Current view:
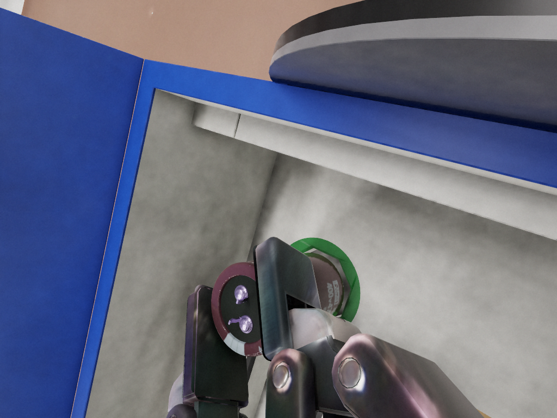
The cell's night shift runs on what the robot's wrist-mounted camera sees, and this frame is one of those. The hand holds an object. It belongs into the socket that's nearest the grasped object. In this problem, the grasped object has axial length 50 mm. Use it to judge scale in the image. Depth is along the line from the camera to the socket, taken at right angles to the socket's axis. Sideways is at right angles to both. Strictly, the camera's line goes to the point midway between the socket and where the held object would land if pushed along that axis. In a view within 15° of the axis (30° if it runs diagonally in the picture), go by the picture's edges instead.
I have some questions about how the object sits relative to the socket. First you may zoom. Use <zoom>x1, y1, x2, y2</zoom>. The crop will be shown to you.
<zoom>220, 200, 420, 400</zoom>
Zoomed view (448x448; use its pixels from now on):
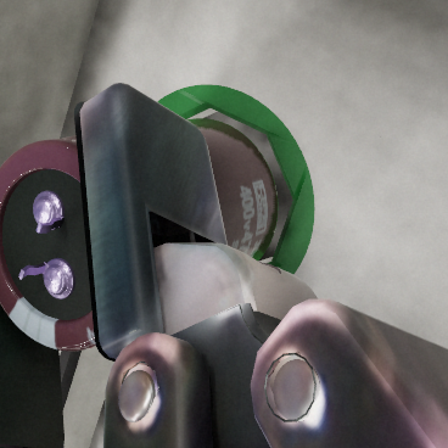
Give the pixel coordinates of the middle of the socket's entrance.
[210, 194]
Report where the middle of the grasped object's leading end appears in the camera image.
[208, 196]
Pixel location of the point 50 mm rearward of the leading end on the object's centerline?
[32, 250]
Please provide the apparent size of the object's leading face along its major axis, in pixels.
161 px
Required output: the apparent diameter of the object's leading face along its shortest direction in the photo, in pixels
133 px
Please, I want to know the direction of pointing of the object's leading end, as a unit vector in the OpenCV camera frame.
[0.58, 0.03, 0.81]
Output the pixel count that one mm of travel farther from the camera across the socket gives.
4.3
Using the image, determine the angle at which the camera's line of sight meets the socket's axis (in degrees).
31°
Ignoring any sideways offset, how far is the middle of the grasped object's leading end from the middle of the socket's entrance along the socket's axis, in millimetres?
4.9 mm
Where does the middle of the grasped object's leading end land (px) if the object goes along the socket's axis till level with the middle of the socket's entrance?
[221, 192]
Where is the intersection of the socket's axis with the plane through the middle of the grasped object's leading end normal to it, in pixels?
[197, 198]
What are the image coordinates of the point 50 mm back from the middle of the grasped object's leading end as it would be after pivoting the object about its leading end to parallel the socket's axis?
[34, 256]
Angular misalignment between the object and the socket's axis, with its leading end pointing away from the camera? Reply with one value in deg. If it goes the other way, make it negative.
0
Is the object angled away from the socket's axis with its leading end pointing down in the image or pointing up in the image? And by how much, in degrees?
down, 1°
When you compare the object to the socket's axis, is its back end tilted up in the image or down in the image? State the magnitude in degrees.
up, 1°
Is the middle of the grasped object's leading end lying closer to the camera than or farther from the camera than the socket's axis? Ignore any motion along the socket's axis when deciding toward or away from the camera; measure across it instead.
closer
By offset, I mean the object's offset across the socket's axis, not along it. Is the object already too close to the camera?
Yes
